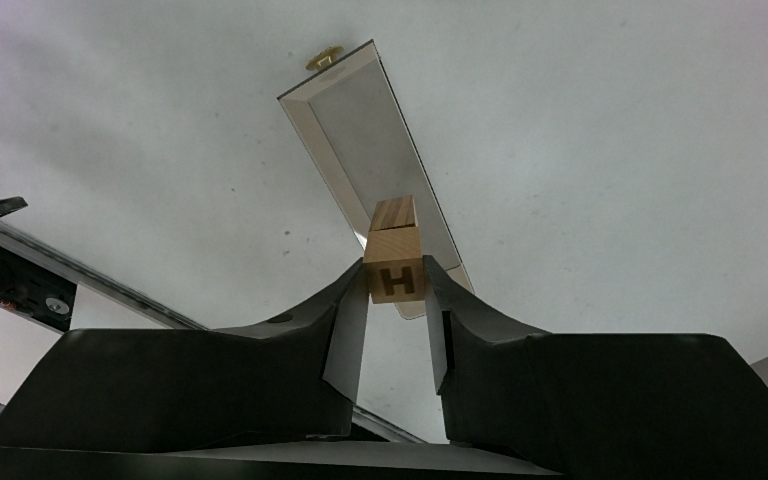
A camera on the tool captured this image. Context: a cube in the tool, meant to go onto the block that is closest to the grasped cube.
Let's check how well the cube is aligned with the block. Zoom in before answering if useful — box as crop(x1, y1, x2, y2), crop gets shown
crop(350, 180, 470, 300)
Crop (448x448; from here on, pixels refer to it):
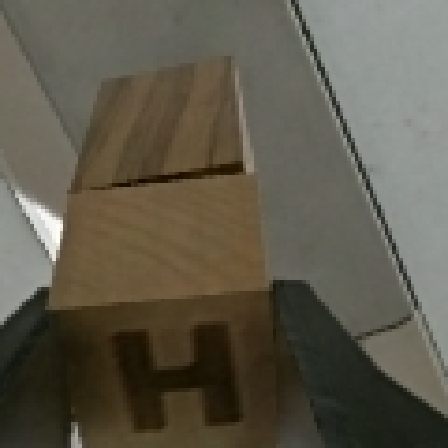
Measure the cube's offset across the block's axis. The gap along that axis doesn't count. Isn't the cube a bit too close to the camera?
Yes
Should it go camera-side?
No.
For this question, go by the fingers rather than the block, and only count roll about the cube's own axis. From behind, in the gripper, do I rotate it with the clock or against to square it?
with
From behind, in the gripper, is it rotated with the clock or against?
against
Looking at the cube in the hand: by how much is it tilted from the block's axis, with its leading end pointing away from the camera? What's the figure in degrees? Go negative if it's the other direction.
-7
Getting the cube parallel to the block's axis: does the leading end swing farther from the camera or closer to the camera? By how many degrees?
7 degrees farther
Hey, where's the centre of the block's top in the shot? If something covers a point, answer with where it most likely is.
(172, 255)
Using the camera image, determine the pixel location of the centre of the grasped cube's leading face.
(174, 258)
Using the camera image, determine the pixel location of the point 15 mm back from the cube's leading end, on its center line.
(172, 316)
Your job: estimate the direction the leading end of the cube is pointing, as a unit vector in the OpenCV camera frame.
[0.06, -0.55, 0.83]
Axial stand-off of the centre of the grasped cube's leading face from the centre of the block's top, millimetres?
4.2 mm
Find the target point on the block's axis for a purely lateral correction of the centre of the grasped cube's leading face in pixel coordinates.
(172, 267)
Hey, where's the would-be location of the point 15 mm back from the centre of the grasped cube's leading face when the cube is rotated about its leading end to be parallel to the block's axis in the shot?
(171, 306)
